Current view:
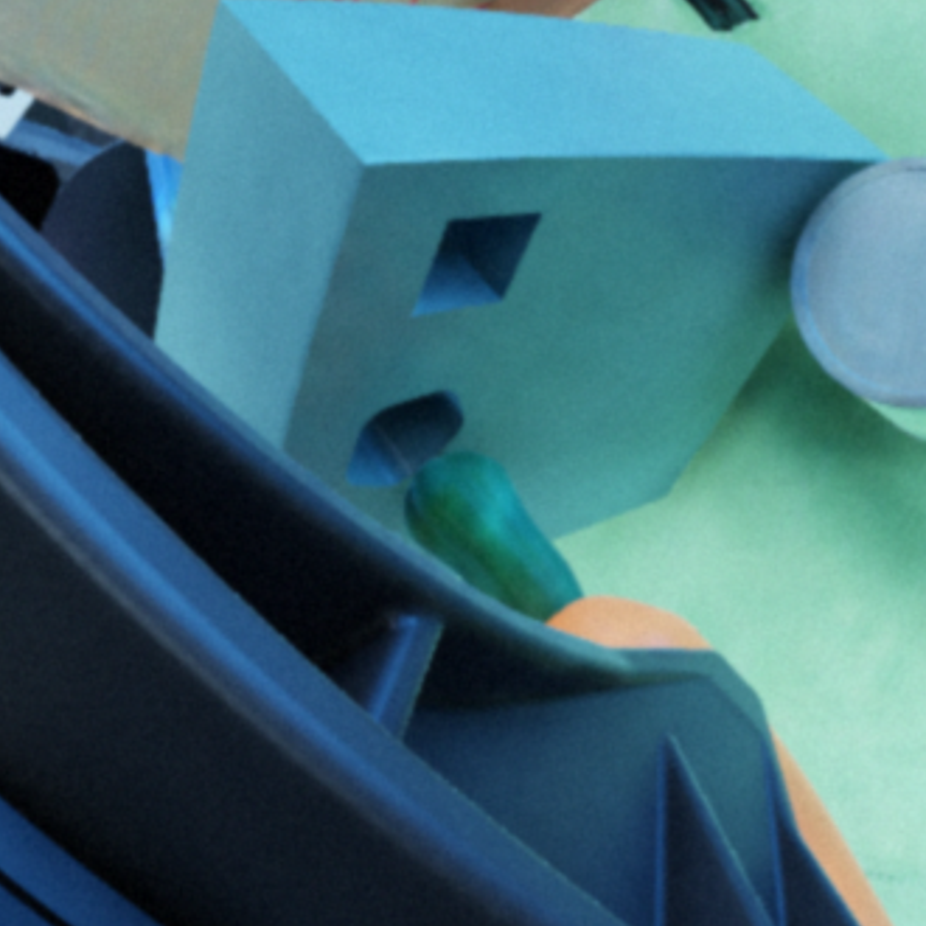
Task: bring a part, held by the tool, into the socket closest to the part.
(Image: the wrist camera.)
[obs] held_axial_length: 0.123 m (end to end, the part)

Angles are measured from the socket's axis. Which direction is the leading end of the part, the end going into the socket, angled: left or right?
left
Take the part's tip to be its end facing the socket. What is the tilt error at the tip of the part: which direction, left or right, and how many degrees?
Left, 2.6°
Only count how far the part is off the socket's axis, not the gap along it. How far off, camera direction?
6.7 mm too far from the camera.
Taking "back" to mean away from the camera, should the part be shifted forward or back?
forward
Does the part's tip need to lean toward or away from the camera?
It needs to lean away from the camera.
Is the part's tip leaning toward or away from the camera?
It's leaning toward the camera.
